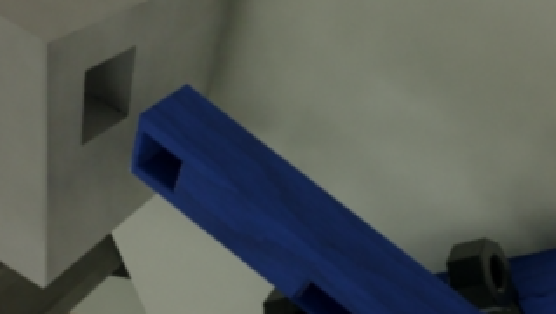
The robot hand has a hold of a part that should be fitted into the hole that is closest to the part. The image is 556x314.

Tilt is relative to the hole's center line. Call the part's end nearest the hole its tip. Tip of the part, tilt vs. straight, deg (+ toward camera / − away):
2°
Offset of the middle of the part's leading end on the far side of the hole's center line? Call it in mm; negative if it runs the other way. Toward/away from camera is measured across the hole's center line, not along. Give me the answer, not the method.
-0.1
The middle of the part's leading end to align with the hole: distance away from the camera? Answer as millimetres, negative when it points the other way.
+0.1
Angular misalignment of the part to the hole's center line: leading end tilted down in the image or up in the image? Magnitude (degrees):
8° up
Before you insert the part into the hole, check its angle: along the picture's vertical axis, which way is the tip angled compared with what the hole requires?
Up
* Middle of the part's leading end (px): [157, 127]
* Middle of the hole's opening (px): [108, 95]
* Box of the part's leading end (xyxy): [127, 82, 187, 170]
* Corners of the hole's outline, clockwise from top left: [84, 70], [136, 44], [128, 116], [80, 146]
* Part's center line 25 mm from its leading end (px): [264, 211]
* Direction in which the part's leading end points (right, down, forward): [-0.79, -0.61, 0.08]
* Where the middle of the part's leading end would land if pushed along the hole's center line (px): [107, 98]
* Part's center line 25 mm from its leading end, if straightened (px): [273, 195]
